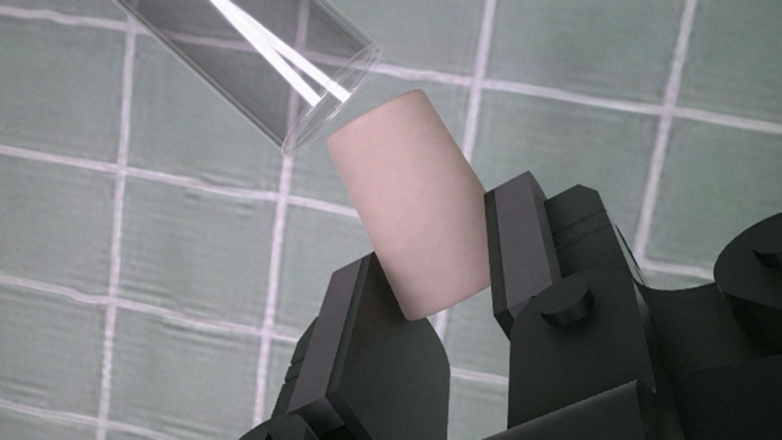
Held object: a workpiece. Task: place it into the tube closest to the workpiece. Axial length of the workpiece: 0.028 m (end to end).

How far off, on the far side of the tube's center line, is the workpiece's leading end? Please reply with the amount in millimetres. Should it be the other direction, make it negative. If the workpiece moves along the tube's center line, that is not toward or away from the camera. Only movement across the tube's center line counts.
4
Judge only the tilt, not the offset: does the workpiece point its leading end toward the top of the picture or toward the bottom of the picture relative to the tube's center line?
Up
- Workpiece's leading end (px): [372, 114]
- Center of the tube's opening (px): [336, 104]
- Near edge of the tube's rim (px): [328, 98]
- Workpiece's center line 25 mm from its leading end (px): [457, 272]
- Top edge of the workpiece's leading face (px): [422, 87]
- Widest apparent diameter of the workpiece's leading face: 111 px
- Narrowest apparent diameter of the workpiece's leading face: 12 px
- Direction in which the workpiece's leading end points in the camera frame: [-0.47, -0.88, -0.01]
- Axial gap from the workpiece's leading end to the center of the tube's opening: 4 mm
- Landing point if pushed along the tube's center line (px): [350, 94]
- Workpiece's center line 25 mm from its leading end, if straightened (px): [507, 233]
